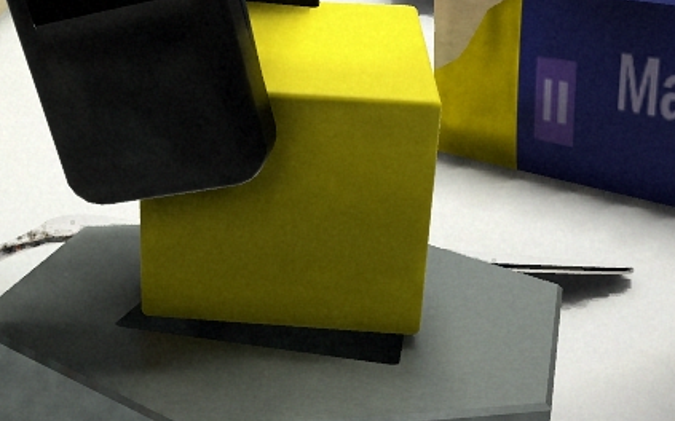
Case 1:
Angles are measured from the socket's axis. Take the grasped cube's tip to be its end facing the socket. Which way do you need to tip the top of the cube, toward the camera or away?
away
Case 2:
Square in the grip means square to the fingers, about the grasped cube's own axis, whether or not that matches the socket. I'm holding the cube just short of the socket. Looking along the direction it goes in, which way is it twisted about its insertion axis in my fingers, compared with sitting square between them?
Counterclockwise
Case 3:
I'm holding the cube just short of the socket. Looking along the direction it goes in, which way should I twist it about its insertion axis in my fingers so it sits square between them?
Clockwise
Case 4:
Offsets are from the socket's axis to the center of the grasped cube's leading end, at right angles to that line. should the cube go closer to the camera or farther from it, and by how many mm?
closer to the camera, 3 mm
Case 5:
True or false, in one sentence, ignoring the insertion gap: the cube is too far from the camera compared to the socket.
True, it is too far from the camera.
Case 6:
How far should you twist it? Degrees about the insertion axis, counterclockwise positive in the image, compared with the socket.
-9
